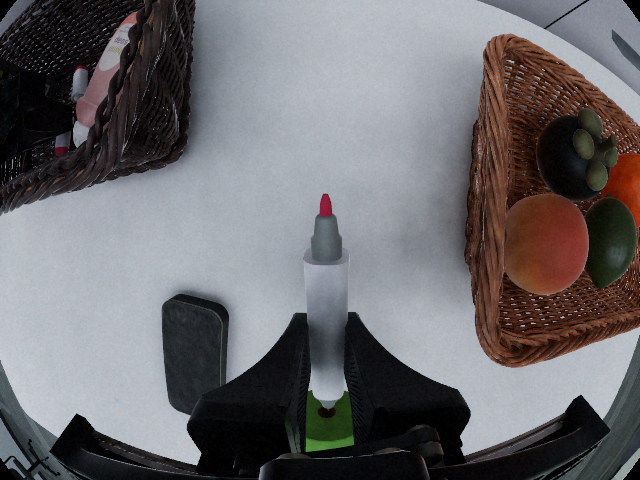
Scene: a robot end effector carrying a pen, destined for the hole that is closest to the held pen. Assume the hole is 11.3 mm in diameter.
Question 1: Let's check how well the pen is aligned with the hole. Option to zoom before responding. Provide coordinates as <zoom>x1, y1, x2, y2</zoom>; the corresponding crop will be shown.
<zoom>290, 350, 390, 450</zoom>
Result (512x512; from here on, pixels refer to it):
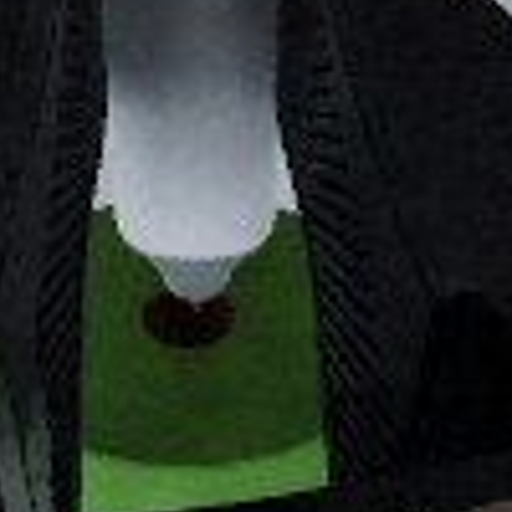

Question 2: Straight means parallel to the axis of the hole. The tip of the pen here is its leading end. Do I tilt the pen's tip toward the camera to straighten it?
Yes.

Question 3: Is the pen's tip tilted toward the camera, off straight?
No.

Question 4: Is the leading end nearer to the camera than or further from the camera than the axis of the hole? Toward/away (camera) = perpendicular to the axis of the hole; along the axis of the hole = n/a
nearer

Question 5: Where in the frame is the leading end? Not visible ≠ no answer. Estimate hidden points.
(196, 309)

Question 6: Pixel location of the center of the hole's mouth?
(188, 316)

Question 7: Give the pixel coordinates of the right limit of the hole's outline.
(236, 316)

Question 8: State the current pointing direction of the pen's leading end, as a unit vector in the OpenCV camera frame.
[0.02, 0.93, 0.38]

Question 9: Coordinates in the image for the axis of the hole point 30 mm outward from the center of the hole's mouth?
(189, 120)
